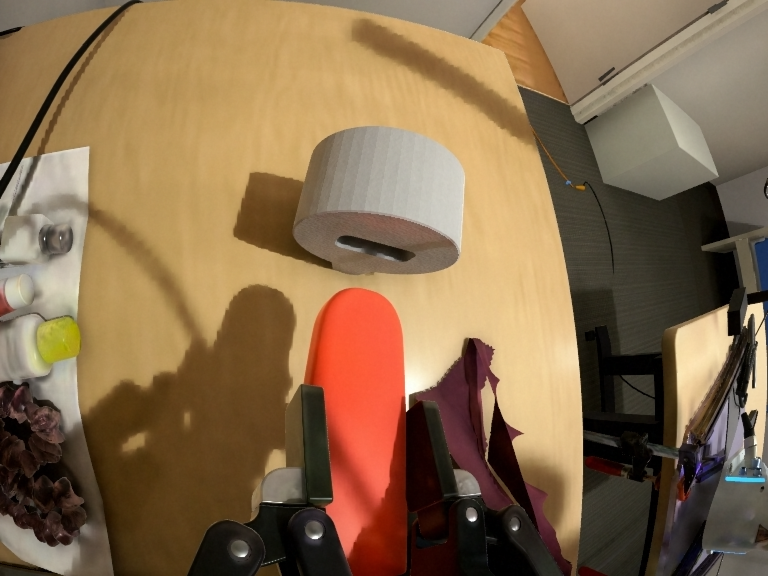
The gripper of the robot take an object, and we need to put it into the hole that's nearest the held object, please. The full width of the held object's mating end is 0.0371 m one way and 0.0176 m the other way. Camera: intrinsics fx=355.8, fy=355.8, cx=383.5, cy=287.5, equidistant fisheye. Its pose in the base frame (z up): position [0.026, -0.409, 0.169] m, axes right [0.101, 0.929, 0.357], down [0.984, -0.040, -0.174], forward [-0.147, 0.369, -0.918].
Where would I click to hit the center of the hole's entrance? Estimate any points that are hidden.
(375, 249)
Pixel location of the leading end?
(360, 295)
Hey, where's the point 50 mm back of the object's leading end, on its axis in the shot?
(353, 417)
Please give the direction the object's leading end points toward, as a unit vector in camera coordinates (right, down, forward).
[0.03, -0.89, 0.45]
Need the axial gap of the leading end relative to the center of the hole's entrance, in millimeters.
27 mm
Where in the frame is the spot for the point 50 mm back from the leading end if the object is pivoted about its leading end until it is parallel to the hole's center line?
(343, 416)
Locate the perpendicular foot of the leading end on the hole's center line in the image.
(367, 303)
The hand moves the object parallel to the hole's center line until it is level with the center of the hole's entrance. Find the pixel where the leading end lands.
(370, 235)
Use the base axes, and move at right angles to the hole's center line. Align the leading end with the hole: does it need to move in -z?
yes
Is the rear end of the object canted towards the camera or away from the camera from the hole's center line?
towards
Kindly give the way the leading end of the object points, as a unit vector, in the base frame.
[-0.94, 0.23, -0.24]
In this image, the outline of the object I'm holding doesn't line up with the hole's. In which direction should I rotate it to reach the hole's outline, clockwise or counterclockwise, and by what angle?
Counterclockwise, 6.4°.
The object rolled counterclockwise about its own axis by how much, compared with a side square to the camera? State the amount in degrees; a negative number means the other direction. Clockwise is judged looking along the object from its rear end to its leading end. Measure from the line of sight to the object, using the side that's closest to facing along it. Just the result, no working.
-23.9
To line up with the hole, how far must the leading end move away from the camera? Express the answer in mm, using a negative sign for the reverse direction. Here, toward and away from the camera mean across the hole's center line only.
17
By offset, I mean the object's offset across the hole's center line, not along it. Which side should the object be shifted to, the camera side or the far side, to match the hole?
The far side, 17 mm.
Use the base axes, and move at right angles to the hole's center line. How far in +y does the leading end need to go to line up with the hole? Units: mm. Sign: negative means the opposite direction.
8
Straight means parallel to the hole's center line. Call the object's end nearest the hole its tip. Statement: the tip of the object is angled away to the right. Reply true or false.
false
